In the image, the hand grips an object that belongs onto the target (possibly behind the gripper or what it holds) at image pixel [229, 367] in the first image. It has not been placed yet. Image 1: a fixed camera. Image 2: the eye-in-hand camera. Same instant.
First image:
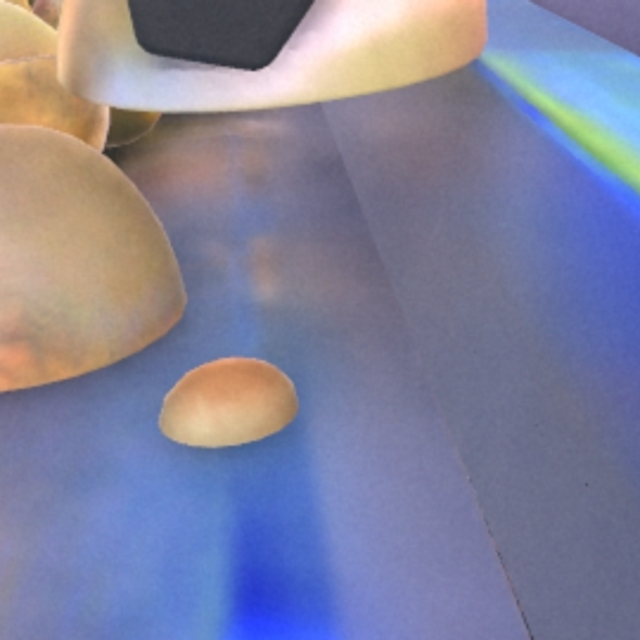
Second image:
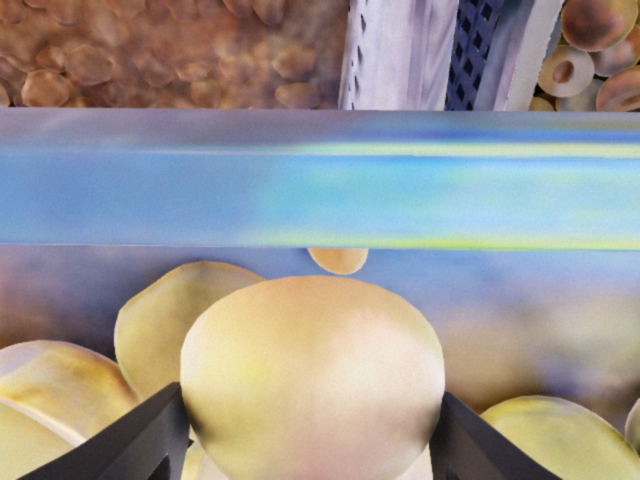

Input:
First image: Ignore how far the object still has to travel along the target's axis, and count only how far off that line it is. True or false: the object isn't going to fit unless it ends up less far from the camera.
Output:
True

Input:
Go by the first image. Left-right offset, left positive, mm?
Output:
-4 mm

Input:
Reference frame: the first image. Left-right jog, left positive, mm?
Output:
4 mm

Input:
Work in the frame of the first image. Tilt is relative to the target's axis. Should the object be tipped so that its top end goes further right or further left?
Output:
right

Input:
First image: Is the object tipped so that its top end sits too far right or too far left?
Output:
left
